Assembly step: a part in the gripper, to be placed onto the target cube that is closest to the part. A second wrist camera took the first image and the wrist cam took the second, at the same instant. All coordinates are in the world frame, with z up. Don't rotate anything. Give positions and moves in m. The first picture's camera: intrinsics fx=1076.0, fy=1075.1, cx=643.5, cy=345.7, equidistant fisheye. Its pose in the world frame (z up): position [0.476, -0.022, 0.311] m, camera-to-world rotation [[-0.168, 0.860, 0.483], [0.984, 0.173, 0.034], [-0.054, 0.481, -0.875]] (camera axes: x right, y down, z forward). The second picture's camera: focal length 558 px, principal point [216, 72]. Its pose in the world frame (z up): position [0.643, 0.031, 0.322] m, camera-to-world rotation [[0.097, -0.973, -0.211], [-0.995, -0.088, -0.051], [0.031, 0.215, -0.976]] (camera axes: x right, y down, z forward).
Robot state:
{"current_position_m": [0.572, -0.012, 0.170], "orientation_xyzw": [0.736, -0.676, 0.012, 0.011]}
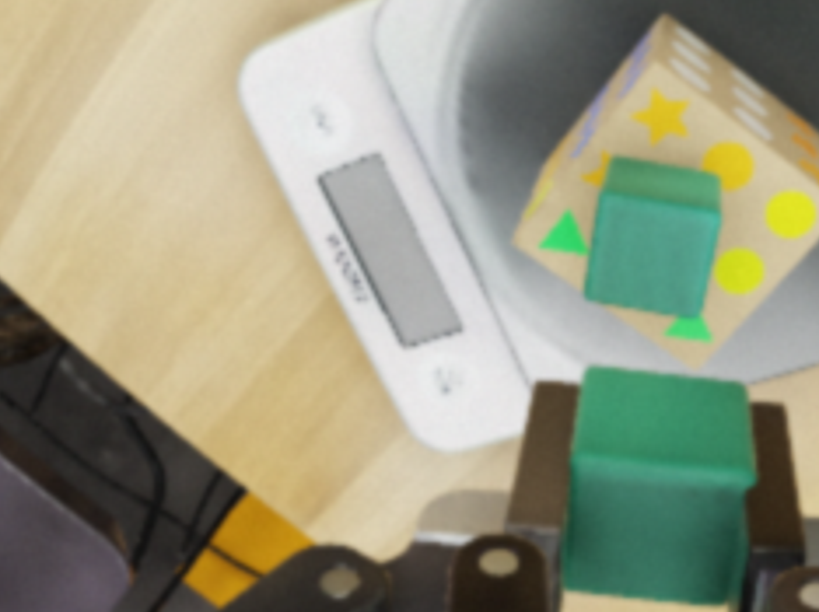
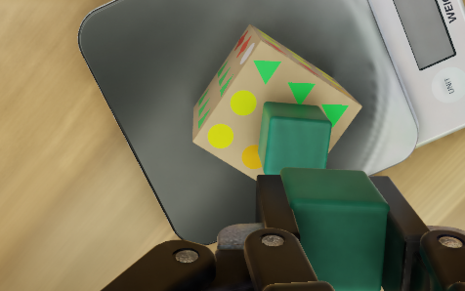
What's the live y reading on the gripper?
-0.012 m

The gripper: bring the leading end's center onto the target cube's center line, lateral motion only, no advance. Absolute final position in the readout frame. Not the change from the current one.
[0.569, -0.017, 0.170]

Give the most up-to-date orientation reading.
[0.736, -0.676, 0.012, 0.011]

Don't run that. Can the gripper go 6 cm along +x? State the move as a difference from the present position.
[0.060, 0.000, 0.000]
